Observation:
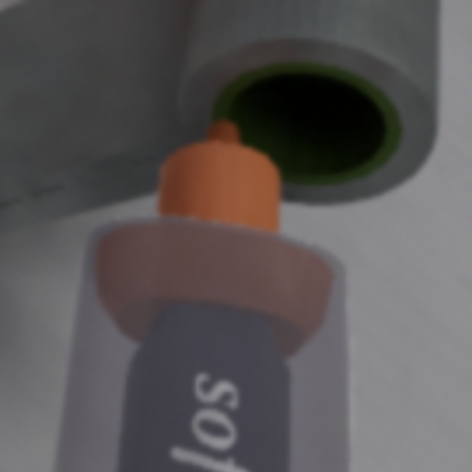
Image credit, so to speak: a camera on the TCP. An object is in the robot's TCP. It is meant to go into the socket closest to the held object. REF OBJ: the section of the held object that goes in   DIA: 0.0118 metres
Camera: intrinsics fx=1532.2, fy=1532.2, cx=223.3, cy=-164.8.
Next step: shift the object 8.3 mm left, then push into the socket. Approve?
Not yet. That move goes the wrong way. Tilt the object's rear end 4° left, pivoting on its leading end. Move the object 8.3 mm right. Then guide it straight in.
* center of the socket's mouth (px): (306, 126)
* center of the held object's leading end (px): (223, 123)
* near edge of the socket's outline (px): (314, 73)
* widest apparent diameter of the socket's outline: 159 px
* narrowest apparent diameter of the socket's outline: 102 px
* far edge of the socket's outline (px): (298, 175)
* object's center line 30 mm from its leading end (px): (208, 400)
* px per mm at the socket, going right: 9.9
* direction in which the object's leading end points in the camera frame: [0.04, -0.65, 0.76]
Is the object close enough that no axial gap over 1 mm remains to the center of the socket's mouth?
yes
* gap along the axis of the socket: 0.7 mm
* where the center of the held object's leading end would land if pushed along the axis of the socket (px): (224, 118)
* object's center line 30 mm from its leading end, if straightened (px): (183, 395)
